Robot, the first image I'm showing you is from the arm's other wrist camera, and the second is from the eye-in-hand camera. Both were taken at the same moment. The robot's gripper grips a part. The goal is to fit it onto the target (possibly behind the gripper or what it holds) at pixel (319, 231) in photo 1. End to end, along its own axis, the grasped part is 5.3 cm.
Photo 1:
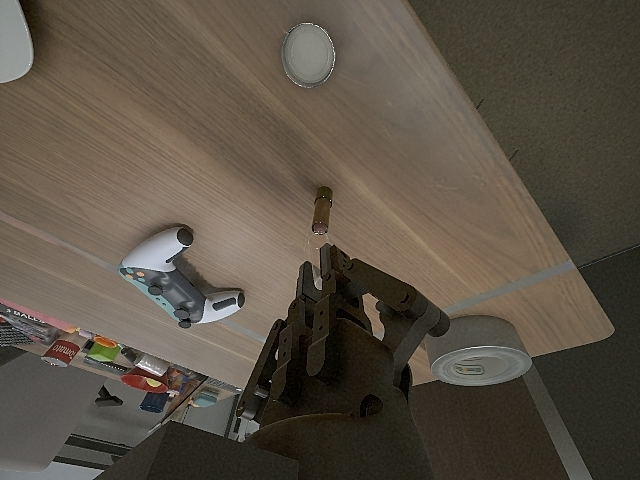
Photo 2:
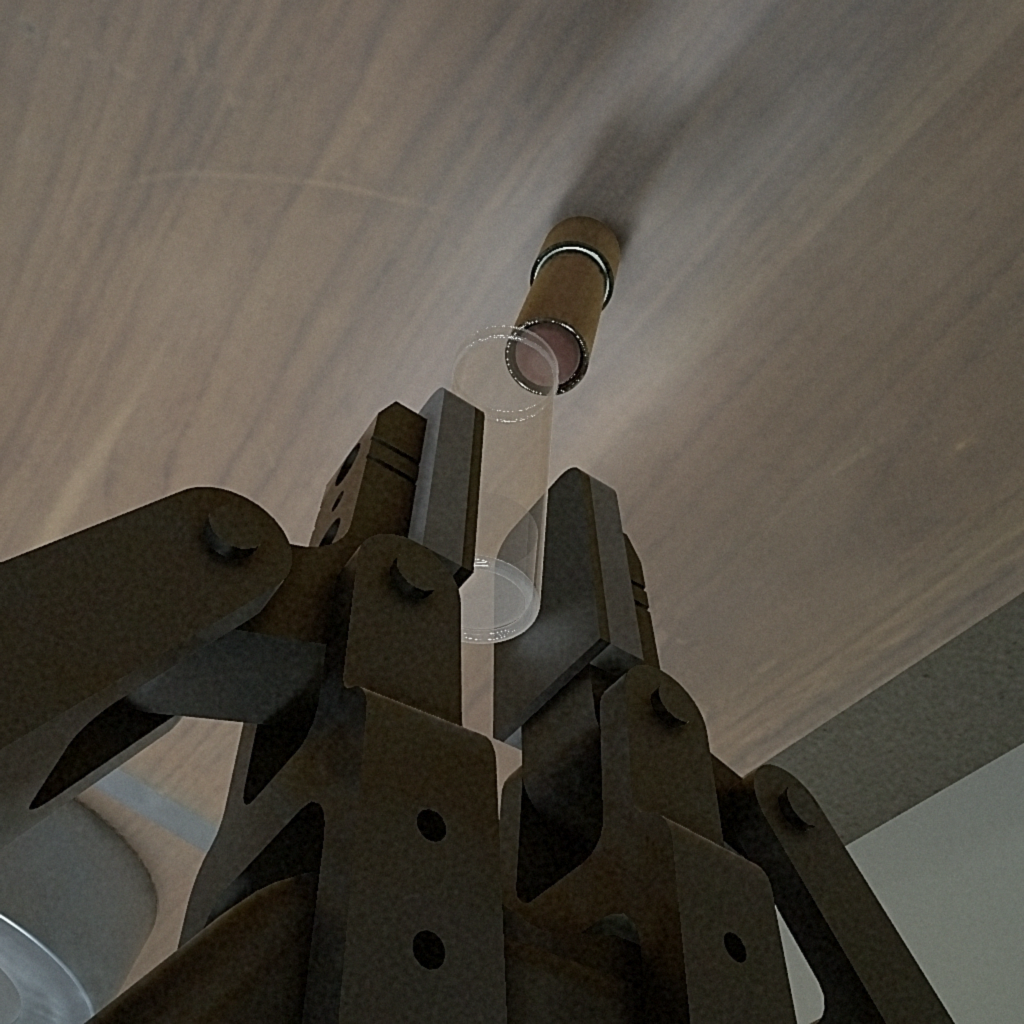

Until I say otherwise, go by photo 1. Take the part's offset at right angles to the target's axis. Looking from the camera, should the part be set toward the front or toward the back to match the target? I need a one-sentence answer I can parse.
It should be set toward the front.

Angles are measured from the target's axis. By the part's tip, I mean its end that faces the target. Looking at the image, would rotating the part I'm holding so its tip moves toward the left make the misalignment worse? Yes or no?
Yes

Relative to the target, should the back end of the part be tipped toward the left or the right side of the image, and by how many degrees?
Toward the left side, 11 degrees

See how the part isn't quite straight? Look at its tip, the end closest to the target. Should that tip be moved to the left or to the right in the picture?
Right

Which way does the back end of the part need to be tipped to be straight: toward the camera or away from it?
The back end needs to be tipped away from the camera.
